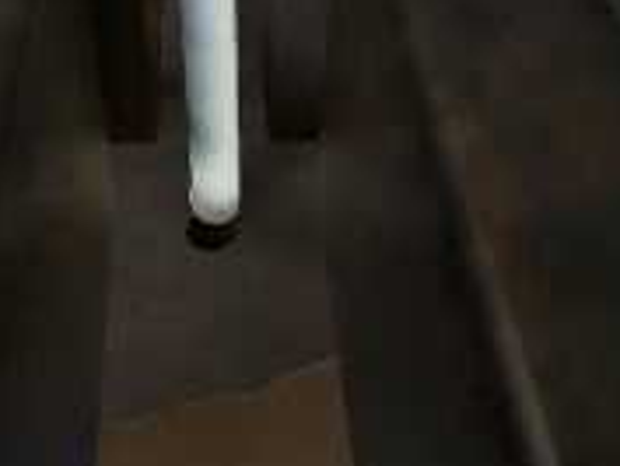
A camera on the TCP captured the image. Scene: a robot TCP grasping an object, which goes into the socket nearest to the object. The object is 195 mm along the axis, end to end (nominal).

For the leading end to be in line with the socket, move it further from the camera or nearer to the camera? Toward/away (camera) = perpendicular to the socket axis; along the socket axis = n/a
Further
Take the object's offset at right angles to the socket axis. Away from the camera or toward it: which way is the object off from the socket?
toward
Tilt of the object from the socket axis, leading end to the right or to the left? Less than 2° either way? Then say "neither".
Left
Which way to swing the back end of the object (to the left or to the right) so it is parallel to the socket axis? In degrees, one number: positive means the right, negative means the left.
-3
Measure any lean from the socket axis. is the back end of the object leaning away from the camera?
no
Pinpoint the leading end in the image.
(215, 203)
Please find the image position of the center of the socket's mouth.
(211, 229)
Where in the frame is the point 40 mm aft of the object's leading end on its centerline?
(207, 29)
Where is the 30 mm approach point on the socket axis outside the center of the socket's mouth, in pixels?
(189, 78)
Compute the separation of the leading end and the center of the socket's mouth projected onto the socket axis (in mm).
6.5 mm
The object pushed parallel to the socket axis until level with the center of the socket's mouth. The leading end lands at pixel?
(220, 234)
